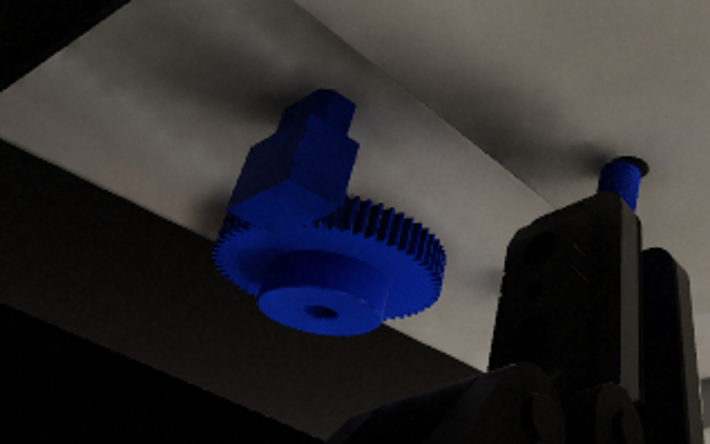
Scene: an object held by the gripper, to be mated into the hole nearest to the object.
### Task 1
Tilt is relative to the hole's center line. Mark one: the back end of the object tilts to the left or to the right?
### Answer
left
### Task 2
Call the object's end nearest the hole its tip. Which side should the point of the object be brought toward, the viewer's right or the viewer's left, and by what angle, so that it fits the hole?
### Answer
The viewer's left, 8°
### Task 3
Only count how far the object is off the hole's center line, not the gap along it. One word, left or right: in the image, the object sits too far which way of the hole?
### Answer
left
